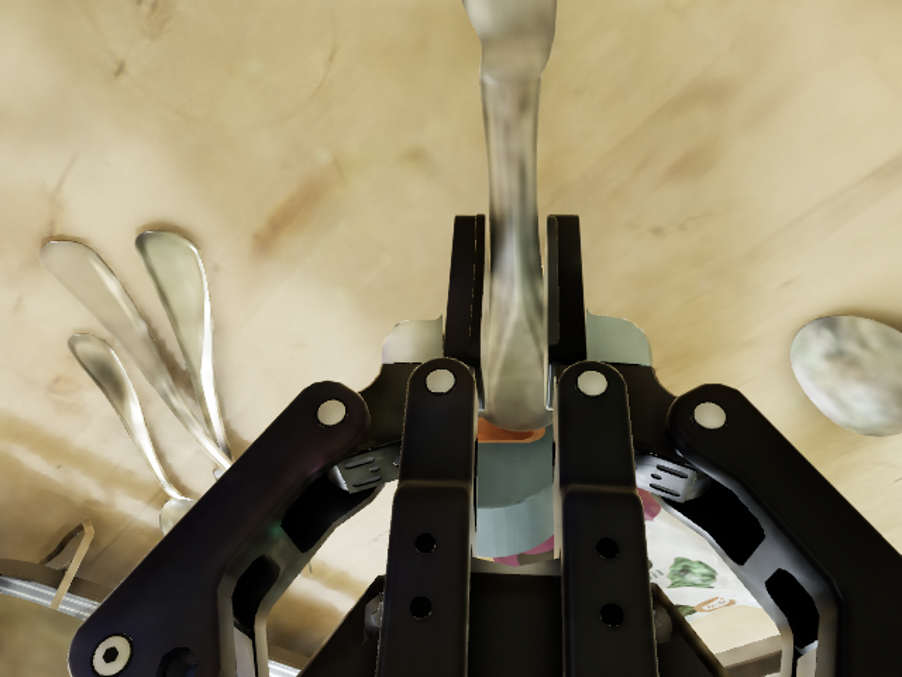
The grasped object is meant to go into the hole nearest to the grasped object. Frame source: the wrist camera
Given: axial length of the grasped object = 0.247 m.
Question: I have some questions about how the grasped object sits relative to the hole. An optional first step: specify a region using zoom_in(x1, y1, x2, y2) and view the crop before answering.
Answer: zoom_in(370, 120, 700, 450)
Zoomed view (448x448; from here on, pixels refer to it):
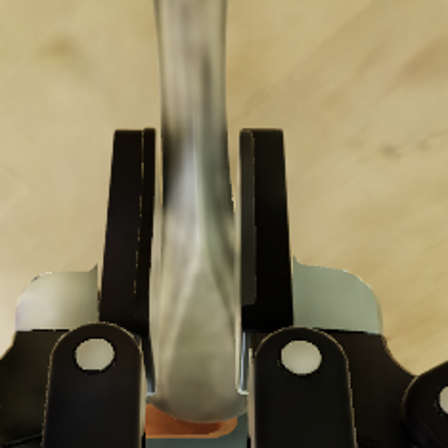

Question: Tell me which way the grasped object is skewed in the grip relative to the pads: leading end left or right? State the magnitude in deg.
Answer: 2° right

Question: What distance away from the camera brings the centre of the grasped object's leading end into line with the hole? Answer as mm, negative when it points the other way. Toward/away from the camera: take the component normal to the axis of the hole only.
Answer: 1

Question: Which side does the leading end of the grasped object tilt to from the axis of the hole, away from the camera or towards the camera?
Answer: Away

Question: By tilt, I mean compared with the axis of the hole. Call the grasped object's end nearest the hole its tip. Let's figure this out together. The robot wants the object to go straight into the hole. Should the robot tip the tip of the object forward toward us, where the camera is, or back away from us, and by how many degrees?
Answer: Forward toward us, 6 degrees.

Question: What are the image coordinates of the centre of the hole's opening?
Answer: [159, 420]

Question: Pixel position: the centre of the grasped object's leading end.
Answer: [204, 418]

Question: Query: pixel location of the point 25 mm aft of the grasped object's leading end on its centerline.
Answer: [202, 351]

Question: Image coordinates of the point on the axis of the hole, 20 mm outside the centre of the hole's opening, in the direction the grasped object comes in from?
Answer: [153, 360]

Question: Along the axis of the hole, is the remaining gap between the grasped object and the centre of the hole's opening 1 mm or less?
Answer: Yes

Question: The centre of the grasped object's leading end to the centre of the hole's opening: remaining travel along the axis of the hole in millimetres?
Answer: 0 mm

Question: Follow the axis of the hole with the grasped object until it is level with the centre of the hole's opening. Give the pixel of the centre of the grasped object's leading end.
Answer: [204, 419]

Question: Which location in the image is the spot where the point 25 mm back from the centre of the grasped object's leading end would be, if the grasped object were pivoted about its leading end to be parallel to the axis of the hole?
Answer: [202, 342]
